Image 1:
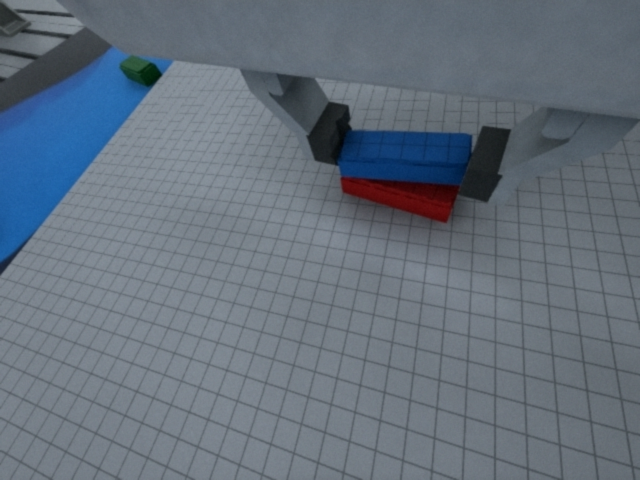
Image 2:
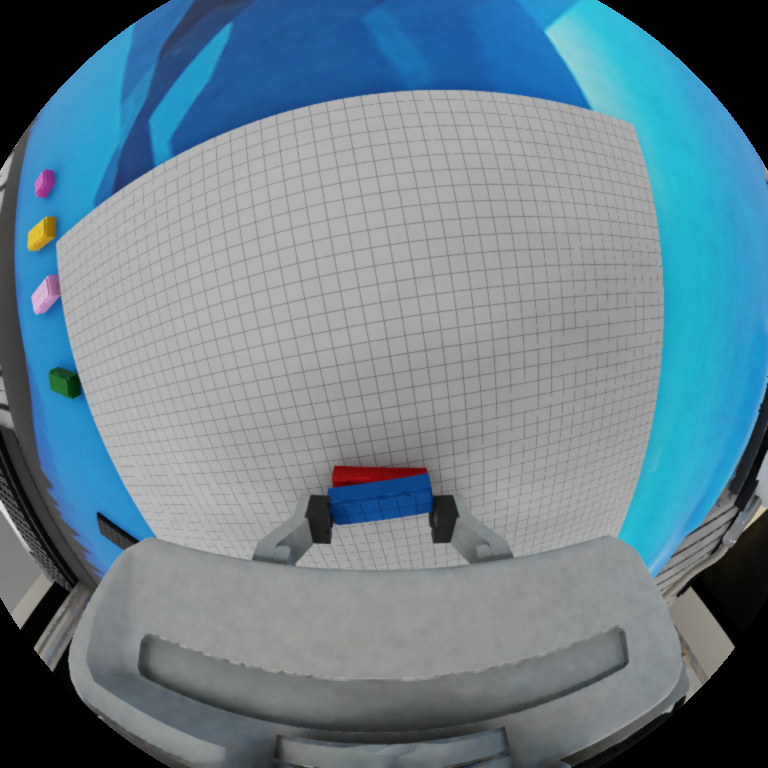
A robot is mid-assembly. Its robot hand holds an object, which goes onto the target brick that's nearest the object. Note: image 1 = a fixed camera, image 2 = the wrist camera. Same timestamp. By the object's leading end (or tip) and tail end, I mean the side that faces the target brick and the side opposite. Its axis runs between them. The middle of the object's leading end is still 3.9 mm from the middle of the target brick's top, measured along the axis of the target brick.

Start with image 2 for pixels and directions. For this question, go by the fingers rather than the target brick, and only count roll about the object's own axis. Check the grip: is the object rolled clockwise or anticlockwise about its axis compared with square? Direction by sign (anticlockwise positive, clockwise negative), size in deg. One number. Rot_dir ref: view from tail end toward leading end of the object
12
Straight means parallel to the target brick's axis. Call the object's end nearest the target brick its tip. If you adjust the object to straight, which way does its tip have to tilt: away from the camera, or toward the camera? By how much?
Away from the camera, 4 degrees
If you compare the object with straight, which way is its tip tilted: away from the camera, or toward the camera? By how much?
Toward the camera, 4 degrees
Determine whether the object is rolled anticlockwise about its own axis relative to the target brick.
Yes
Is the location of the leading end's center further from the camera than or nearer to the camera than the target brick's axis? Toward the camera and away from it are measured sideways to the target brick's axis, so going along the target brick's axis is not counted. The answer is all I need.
Nearer
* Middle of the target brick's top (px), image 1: (398, 176)
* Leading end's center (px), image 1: (401, 164)
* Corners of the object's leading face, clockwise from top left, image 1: (348, 147), (466, 152), (464, 185), (340, 176)
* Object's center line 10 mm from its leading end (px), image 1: (402, 147)
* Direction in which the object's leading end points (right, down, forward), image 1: [0.21, 0.41, 0.89]
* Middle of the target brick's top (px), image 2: (380, 493)
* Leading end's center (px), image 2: (380, 493)
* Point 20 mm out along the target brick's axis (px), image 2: (381, 520)
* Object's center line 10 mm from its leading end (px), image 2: (380, 508)
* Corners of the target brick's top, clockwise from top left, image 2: (333, 480), (427, 482), (424, 503), (334, 502)
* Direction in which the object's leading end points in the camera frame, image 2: [-0.03, -0.38, 0.92]
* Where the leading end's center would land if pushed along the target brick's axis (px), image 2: (380, 488)
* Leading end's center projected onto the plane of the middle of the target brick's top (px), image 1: (400, 171)
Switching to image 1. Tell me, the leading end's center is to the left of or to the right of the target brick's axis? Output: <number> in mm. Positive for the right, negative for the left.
1
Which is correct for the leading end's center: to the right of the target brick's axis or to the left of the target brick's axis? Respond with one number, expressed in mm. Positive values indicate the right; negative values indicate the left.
1
